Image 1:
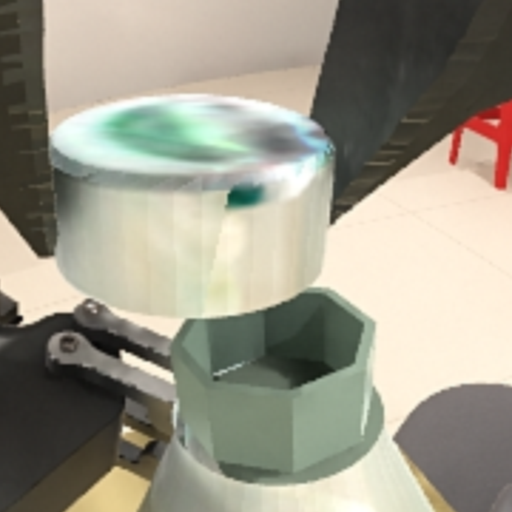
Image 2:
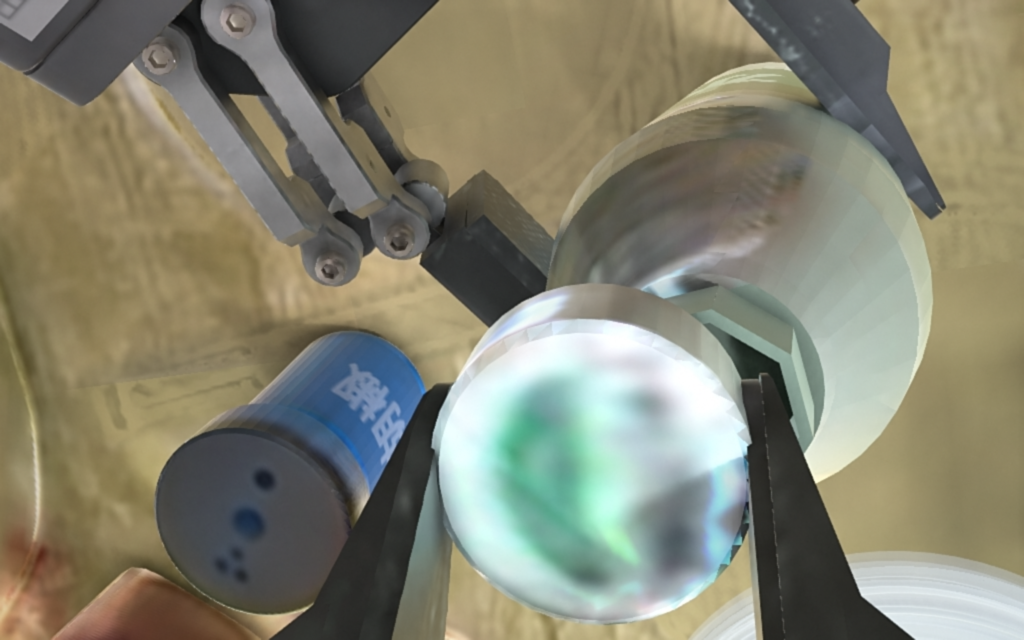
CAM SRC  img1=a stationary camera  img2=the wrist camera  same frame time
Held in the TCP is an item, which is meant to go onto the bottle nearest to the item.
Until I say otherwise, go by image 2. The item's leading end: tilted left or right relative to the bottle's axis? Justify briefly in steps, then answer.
Leading end at (601, 425)
10 mm back along its center line: (594, 463)
If it were straight, that would be at (584, 461)
The difference has a component of 10.5 px right
At about 10.61 px/mm, that's 10.5 / 10.61 = 1.0 mm
Its back end leans asin(1.0 / 10) = 6° that way, so its leading end points left
Answer: left
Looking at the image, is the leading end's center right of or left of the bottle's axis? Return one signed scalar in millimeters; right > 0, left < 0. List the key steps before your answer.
Leading end at (601, 425), bottle at (695, 420)
Gap along the axis ≈ 11.2 mm
Pushed straight on, it lands at (617, 390)
Its miss has a component of 83.5 px left
Scale that way ≈ 9.14 px/mm
Offset = 83.5 / 9.14 = 9.1 mm
Answer: -9.1
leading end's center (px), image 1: (189, 250)
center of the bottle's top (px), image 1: (274, 332)
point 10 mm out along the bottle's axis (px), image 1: (271, 259)
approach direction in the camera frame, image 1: [0.06, 0.74, 0.67]
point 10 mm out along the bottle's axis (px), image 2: (687, 453)
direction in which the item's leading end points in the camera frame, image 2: [0.13, -0.29, 0.95]
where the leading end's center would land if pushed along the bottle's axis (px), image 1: (199, 331)
